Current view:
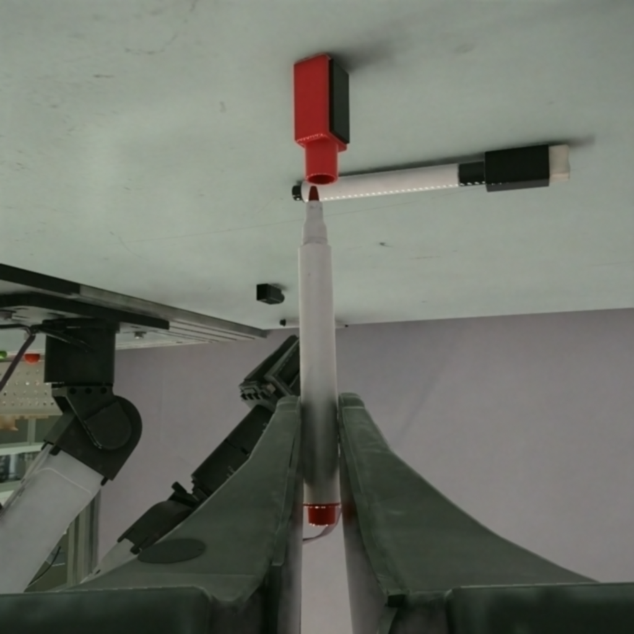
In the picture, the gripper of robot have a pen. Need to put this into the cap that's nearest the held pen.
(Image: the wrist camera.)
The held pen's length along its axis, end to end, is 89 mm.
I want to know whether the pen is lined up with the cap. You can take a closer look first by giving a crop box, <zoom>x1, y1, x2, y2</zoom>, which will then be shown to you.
<zoom>240, 130, 400, 290</zoom>
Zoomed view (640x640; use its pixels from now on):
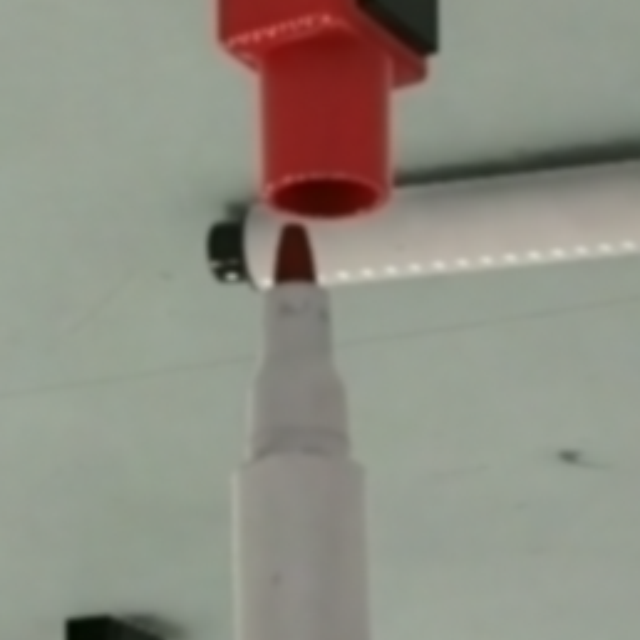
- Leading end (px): (293, 225)
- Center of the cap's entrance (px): (326, 198)
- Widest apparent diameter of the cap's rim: 105 px
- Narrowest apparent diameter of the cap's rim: 39 px
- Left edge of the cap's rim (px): (273, 198)
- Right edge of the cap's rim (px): (379, 197)
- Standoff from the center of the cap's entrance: 2.7 mm
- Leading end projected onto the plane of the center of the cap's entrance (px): (293, 188)
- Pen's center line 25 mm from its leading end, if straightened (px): (297, 579)
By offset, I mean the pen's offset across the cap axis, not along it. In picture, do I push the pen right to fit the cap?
Yes
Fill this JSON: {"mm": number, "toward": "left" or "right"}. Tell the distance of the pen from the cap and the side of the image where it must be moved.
{"mm": 2.3, "toward": "right"}
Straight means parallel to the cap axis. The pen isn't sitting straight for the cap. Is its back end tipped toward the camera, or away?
Toward
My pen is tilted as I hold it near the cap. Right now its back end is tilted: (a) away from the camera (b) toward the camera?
b
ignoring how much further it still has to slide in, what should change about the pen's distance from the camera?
make it farther
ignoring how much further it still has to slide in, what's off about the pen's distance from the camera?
it's too close
